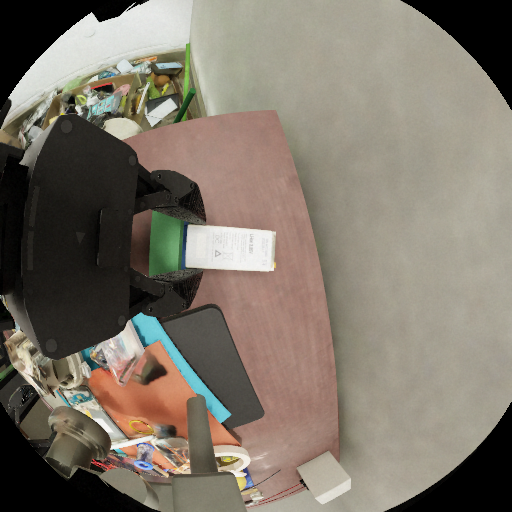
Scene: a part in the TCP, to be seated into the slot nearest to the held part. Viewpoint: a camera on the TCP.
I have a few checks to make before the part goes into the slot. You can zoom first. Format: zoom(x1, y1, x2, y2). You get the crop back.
zoom(160, 150, 330, 320)
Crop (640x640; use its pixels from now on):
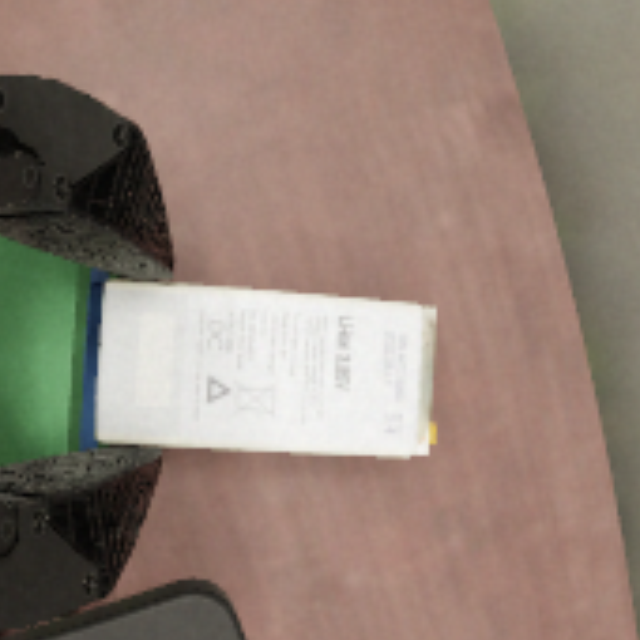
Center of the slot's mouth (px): (92, 370)
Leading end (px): (98, 360)
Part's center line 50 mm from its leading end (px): (280, 371)
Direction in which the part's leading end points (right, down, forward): [-0.97, -0.06, -0.25]
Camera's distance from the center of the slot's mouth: 21.8 cm
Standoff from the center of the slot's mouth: 5.0 mm
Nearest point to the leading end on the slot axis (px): (108, 371)
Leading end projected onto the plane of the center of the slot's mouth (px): (82, 359)
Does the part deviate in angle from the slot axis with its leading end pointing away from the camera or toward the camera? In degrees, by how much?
Toward, 19.1 degrees
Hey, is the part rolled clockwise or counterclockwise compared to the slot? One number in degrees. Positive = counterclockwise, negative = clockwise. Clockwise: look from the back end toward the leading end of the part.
-3.9
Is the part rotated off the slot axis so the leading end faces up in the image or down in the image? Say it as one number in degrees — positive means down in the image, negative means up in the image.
0.8
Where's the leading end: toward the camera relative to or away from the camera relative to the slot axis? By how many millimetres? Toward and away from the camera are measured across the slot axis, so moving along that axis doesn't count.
Hard to tell from this view: somewhere between 14.0 mm toward and 2.0 mm toward. A closer look or another angle would help.
